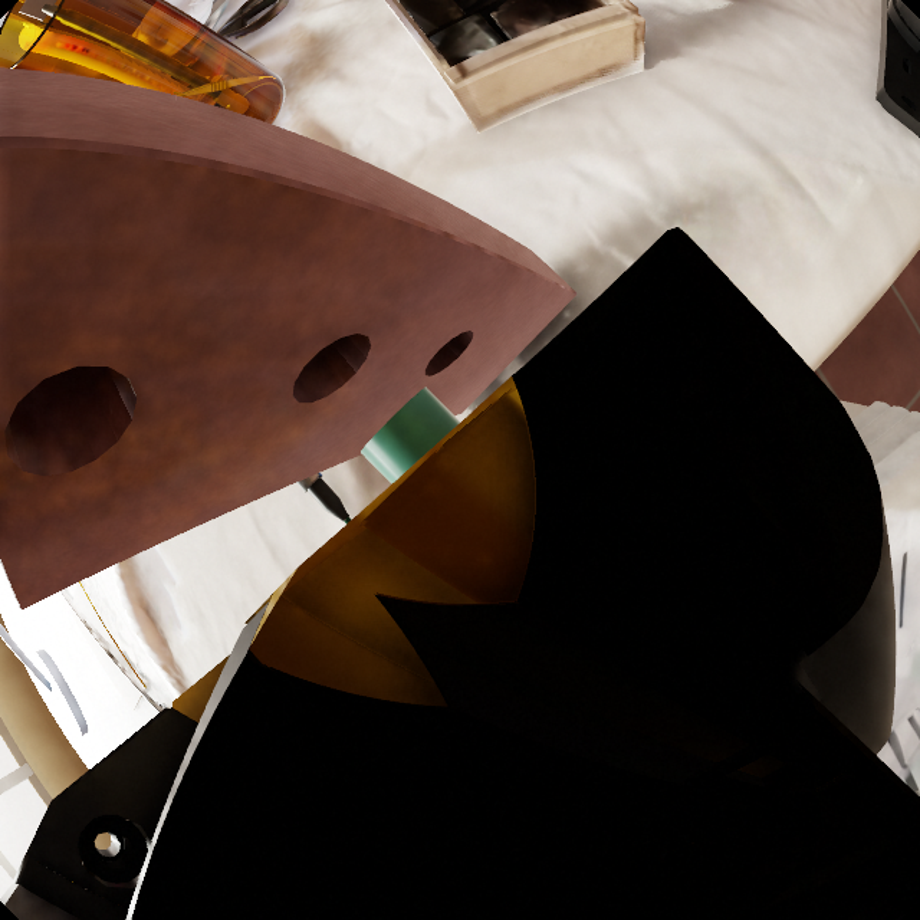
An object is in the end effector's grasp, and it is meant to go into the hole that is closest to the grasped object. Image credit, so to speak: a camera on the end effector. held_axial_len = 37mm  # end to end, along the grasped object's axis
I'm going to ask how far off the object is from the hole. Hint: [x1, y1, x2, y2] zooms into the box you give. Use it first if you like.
[240, 220, 480, 460]
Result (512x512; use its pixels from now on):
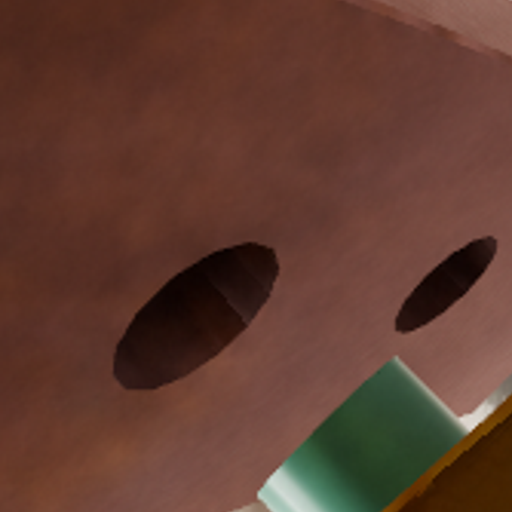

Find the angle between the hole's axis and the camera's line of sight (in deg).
65

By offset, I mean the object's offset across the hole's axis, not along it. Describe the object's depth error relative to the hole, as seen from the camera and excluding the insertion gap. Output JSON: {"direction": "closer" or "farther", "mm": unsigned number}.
{"direction": "closer", "mm": 2}

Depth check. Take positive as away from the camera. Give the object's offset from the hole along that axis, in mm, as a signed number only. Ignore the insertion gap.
-2

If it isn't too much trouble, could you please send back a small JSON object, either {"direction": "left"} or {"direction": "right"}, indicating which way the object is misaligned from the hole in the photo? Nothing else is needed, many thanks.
{"direction": "right"}

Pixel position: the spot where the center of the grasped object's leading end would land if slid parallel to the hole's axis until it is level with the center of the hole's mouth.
(210,291)

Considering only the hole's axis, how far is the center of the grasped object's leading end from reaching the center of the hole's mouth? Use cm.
1.5 cm

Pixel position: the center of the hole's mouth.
(197,319)

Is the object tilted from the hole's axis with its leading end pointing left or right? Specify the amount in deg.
4 degrees left

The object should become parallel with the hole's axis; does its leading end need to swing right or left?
Right

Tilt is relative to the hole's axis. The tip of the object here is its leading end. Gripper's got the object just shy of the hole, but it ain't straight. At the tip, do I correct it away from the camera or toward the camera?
Away

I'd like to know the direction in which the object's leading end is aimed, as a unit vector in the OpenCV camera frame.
[-0.70, -0.71, -0.09]

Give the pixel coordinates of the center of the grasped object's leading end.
(323,424)

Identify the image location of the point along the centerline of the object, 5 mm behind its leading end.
(369,470)

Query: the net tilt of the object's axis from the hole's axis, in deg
11
